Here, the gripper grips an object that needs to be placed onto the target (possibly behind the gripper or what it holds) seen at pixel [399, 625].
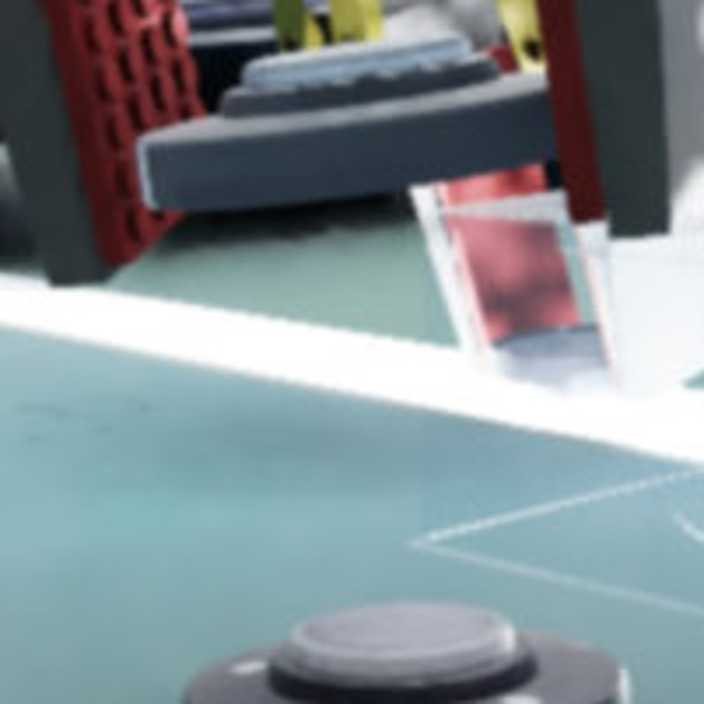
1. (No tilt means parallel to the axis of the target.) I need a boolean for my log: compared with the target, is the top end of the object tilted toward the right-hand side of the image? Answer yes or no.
no

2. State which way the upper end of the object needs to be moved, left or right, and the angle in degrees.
Right, 5 degrees

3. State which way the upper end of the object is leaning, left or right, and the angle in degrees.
Left, 5 degrees

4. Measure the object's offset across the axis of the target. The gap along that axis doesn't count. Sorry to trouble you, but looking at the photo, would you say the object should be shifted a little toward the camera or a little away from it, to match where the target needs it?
toward

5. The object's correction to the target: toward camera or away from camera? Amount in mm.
Toward camera, 2.5 mm.
